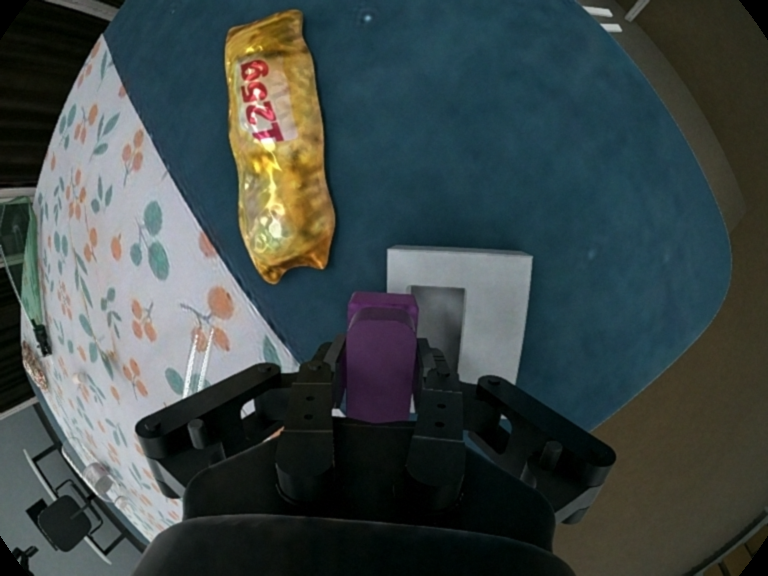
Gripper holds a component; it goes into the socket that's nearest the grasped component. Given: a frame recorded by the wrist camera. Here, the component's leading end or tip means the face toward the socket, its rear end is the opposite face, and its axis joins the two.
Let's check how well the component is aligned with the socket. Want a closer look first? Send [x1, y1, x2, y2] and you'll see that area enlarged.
[280, 260, 500, 480]
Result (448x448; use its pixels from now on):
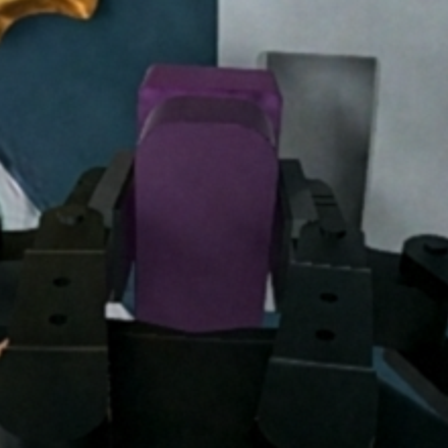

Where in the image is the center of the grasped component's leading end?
x=206, y=184

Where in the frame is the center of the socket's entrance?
x=312, y=170

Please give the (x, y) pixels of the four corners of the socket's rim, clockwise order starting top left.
x=256, y=50, x=381, y=57, x=360, y=275, x=249, y=266

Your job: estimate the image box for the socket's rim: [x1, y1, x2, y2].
[249, 50, 381, 275]

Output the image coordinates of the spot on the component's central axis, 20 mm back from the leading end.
x=204, y=220

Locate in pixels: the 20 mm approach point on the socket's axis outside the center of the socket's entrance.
x=307, y=201

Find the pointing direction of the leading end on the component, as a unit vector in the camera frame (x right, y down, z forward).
[0.02, -0.23, 0.97]

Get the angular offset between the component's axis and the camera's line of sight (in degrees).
25

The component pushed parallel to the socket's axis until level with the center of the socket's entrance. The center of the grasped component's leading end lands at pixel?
x=215, y=167

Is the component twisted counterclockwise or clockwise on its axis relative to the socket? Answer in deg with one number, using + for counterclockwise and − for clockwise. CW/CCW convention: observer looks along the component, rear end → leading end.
-2

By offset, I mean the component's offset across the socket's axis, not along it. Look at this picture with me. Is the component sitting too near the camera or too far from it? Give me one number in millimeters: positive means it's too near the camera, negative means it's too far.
-9 mm

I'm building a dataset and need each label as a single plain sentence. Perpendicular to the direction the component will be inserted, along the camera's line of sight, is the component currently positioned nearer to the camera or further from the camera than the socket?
It is positioned further from the camera.

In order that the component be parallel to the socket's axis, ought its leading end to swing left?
No

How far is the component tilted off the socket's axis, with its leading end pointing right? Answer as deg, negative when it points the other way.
-11
